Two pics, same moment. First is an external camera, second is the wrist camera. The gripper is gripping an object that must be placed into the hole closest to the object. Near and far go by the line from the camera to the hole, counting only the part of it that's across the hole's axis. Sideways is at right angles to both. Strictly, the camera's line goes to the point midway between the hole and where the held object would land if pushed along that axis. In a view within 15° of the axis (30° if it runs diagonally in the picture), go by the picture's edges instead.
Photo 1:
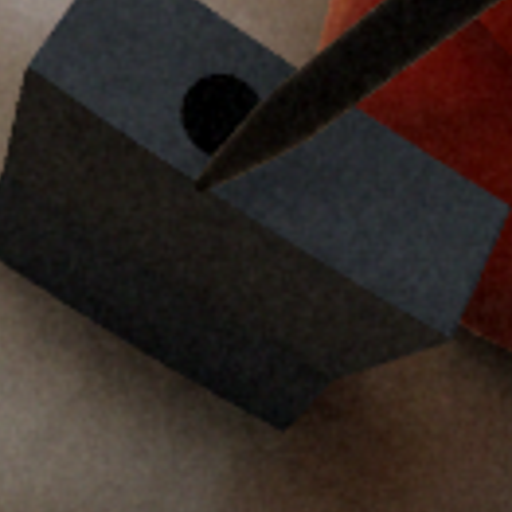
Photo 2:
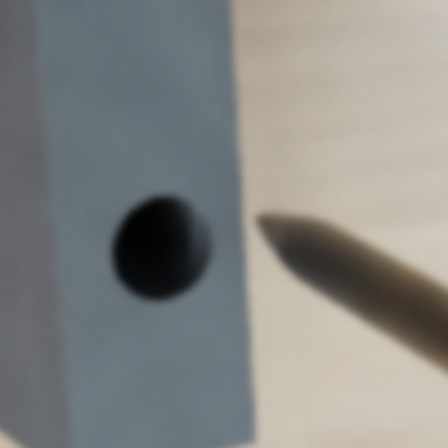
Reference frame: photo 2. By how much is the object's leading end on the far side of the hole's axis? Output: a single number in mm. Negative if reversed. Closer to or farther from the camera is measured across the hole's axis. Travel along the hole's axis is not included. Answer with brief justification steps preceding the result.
Photo 2: leading end at (263, 221), hole at (162, 248)
Photo 1: leading end at (200, 185), hole at (223, 116)
Let g be the gap along the axis, d the offset away from photo 2's camera, and s the offset downward in photo 2
s ≈ -7.1 mm
In photo 2 it looks 7.0 mm out along the axis: 0.49 g + 0.87 d + 0.02 s = 7.0
In photo 1 it looks -8.0 mm out along the axis: 0.37 g - 0.8 d + 0.47 s = -8.0
Solving: g = 2.3 mm, d = 6.9 mm
Answer: 6.9
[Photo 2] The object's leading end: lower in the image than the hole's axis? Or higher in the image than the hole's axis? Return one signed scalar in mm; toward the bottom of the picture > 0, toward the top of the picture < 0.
-7.1
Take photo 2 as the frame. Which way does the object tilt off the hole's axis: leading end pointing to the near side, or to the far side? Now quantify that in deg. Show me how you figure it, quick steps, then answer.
If it were straight, the object would be seen about 31° from end-on
It's seen about 15° from end-on
Its rear end leans 31 - 15 = 16° to the near side, so its leading end points to the far side
Answer: 16 degrees to the far side
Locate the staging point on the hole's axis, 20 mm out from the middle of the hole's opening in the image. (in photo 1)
(266, 61)
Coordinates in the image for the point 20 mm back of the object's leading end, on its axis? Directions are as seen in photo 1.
(283, 120)
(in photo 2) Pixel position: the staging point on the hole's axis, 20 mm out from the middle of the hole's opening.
(256, 302)
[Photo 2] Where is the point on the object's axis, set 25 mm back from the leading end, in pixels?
(326, 257)
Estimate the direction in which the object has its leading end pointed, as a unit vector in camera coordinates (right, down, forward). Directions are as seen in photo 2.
[-0.38, -0.21, 0.90]
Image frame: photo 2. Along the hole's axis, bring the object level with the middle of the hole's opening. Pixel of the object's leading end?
(252, 215)
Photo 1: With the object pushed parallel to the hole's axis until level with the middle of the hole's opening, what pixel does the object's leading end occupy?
(196, 190)
